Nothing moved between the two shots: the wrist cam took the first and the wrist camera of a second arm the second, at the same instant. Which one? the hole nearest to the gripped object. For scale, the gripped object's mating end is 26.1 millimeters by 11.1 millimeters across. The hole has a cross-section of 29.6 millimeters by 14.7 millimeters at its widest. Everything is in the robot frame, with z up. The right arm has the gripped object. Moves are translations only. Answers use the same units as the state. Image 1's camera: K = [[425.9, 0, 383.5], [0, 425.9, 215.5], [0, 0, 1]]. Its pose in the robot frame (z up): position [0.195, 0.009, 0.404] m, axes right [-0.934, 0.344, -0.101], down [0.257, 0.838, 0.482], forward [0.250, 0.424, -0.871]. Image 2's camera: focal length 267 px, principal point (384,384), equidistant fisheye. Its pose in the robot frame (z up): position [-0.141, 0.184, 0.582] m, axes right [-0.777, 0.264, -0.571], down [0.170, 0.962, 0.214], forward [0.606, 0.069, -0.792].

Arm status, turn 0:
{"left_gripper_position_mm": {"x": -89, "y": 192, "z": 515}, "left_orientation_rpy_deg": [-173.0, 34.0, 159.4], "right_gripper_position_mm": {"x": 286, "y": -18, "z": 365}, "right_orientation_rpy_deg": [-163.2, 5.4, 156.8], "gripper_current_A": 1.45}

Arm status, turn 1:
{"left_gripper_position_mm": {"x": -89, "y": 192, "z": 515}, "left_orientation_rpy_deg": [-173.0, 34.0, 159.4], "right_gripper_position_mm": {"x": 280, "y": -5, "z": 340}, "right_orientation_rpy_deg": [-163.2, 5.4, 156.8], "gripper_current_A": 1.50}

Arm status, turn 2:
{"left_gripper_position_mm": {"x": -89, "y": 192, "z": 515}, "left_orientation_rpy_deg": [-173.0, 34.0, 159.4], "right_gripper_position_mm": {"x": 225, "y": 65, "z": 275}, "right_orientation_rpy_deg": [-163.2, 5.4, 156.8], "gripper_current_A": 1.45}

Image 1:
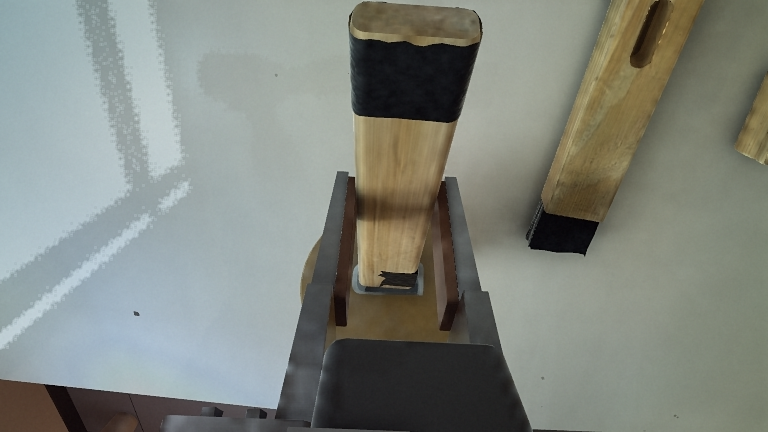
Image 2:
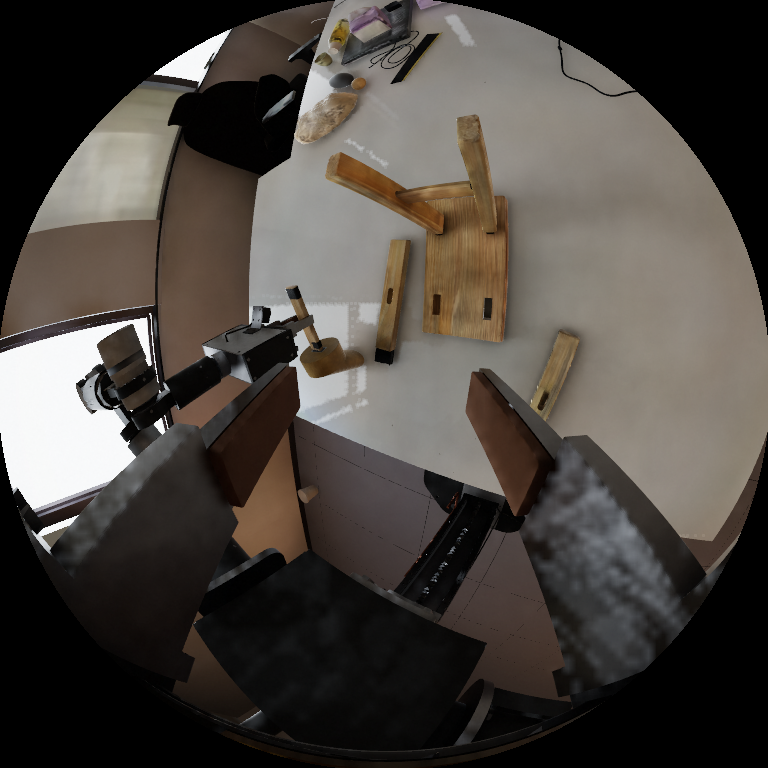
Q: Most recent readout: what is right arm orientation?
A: [-163.2, 5.4, 156.8]
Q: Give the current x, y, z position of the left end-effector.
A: {"x": -89, "y": 192, "z": 515}
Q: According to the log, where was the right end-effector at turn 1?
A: {"x": 280, "y": -5, "z": 340}
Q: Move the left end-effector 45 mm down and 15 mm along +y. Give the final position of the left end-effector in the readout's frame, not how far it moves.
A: {"x": -89, "y": 207, "z": 470}
